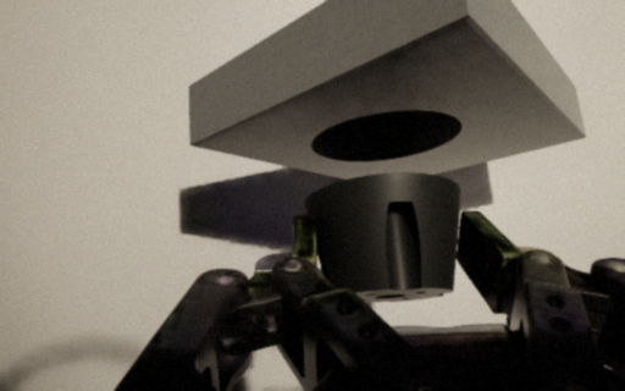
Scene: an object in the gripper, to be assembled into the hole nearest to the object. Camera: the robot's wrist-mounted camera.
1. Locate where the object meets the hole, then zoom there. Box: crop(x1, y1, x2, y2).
crop(210, 70, 490, 350)
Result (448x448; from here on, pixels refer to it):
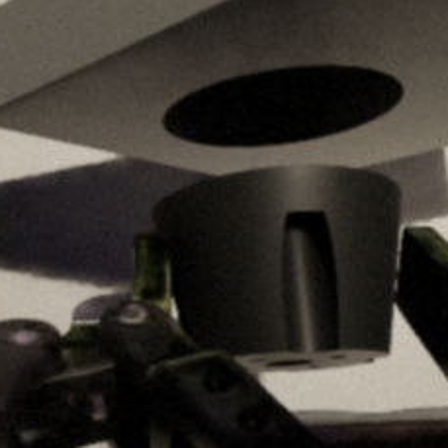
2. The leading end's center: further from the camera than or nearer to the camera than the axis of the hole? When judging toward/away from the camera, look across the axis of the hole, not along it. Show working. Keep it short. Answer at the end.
Leading end at (273, 211), hole at (280, 112)
Gap along the axis ≈ 28.7 mm
Pushed straight in, it lands at (261, 105)
Its miss has a component of 10.0 px nearer to the camera
Scale that way ≈ 1.18 px/mm
Offset = 10.0 / 1.18 = 8.5 mm
So: Nearer
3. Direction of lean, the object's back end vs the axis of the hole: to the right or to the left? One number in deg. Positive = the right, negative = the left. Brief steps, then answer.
Leading end at (273, 211)
30 mm back along its center line: (285, 330)
If it were straight, that would be at (287, 331)
The difference has a component of 0.9 px to the left
At about 4.16 px/mm, that's 0.9 / 4.16 = 0.2 mm
Its back end leans asin(0.2 / 30) = 0° that way
So: 0
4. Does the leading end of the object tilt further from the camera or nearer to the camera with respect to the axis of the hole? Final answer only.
Further
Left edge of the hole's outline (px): (164, 128)
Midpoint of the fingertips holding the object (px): (278, 256)
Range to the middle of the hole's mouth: 19.6 cm
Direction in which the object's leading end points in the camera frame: [-0.05, -0.94, 0.33]
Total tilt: 8°
